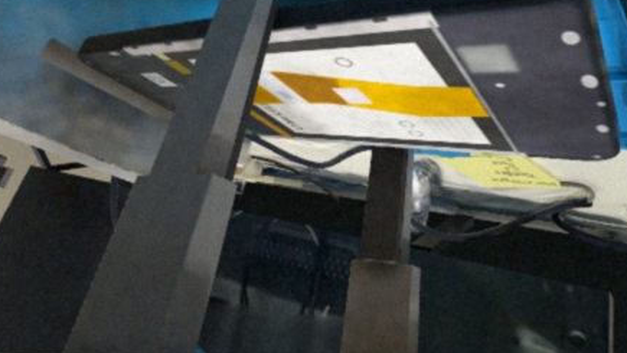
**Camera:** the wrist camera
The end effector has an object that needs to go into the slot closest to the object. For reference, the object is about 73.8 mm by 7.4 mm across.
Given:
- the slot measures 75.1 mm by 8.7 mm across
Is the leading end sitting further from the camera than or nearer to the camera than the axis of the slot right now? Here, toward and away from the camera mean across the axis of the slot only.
further
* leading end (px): [152, 91]
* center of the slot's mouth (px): [130, 92]
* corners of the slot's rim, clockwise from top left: [50, 36], [199, 119], [192, 136], [38, 57]
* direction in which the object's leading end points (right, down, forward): [-0.81, 0.03, 0.59]
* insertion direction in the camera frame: [-0.80, 0.03, 0.59]
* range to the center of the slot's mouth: 21.0 cm
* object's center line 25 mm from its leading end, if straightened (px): [190, 91]
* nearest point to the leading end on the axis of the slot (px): [142, 92]
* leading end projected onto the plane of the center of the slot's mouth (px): [140, 92]
